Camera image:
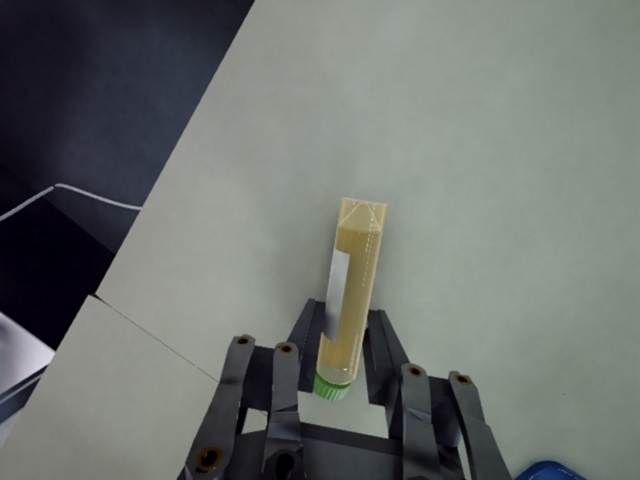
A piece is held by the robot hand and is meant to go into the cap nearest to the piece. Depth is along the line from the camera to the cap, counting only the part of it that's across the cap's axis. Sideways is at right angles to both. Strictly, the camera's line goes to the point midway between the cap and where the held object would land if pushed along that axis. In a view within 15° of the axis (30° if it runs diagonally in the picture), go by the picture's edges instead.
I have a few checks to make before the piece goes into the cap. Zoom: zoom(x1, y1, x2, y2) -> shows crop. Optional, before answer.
zoom(260, 210, 500, 450)
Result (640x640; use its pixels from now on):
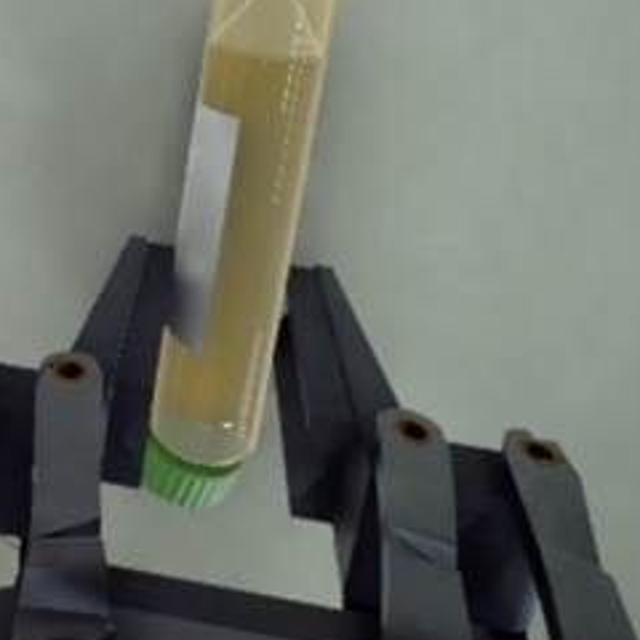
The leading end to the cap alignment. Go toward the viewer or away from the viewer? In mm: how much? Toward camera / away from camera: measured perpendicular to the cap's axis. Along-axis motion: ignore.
Away, 11.1 mm
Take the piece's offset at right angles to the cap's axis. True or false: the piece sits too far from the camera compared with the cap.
False
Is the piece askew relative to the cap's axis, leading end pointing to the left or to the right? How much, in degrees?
Right, 13.7 degrees
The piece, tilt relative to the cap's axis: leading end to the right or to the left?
Right
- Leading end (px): [203, 426]
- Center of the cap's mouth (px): [188, 424]
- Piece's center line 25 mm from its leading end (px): [217, 340]
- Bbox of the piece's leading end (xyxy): [150, 391, 256, 468]
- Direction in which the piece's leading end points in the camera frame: [-0.13, 0.97, 0.21]
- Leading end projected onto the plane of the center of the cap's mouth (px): [188, 457]
